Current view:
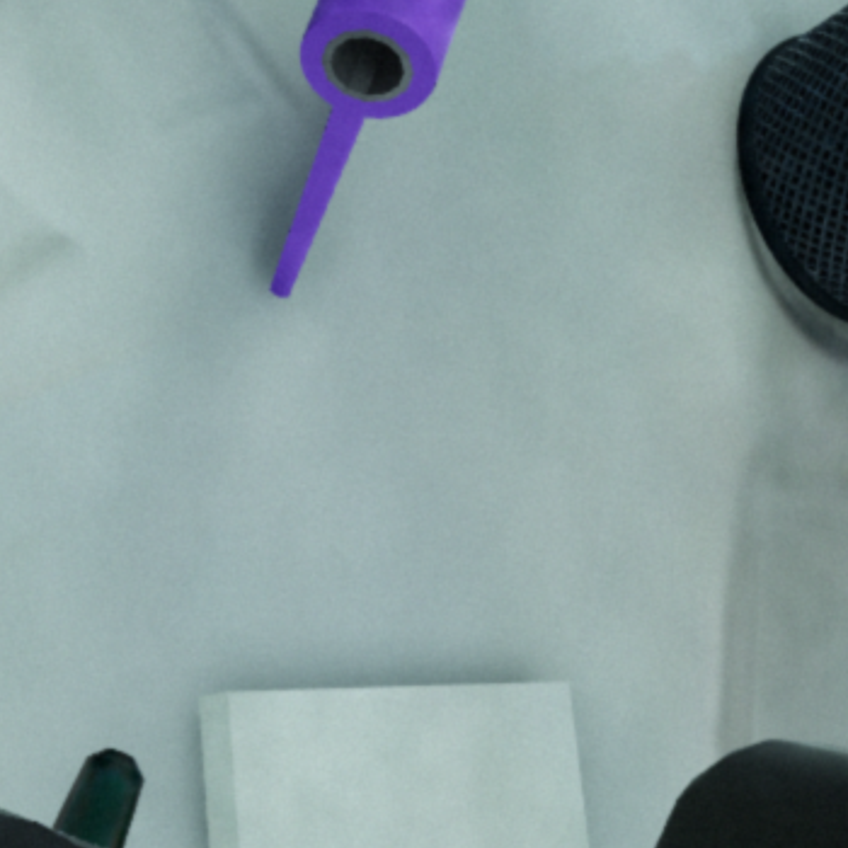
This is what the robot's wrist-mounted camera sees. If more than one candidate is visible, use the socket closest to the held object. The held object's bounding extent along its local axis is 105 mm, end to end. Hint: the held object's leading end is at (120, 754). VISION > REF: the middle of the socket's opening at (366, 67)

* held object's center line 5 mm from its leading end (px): (106, 790)

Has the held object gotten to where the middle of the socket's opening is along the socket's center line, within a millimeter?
no
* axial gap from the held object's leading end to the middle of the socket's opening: 110.4 mm
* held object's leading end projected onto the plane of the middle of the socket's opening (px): (366, 98)

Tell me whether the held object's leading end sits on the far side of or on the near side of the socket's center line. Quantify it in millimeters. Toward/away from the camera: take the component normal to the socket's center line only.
6.1 mm to the far side

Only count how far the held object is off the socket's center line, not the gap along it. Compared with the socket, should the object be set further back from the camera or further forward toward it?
Further forward

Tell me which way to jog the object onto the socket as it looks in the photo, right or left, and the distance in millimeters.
Left, 1.7 millimeters

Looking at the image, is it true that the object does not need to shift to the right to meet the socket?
Yes
